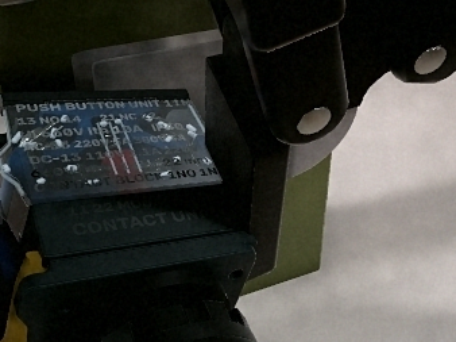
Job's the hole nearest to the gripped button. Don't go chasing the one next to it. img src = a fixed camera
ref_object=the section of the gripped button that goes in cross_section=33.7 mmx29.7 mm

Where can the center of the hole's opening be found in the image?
[192, 105]

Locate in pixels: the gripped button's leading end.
[82, 150]

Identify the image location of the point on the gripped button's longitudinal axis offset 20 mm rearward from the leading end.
[109, 230]

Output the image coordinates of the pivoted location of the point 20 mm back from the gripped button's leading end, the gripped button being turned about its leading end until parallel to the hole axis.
[98, 232]

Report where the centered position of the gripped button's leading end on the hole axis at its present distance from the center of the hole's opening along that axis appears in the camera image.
[198, 122]

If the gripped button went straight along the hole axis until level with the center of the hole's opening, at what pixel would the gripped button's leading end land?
[78, 131]

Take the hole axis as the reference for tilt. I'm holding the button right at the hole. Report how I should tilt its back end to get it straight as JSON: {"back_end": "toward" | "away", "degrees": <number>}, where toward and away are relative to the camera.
{"back_end": "toward", "degrees": 2}

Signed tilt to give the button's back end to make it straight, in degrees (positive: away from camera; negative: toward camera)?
-2°

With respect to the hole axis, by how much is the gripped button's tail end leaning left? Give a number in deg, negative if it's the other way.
-5

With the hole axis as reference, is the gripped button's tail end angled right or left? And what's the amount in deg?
5 degrees right

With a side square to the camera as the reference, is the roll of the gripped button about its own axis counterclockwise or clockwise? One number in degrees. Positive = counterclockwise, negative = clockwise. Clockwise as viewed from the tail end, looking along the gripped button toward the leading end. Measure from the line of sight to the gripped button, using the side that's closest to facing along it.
-24

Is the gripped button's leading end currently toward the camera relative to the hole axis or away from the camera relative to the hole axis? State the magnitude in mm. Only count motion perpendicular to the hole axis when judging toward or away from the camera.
1.8 mm toward

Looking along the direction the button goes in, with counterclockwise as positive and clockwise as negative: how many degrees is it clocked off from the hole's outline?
-17°

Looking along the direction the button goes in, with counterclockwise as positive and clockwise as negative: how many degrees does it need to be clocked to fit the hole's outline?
17°

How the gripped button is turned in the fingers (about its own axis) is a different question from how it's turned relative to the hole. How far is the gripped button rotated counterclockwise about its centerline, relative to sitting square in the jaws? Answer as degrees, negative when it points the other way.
-17

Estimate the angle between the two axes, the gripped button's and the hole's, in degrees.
5
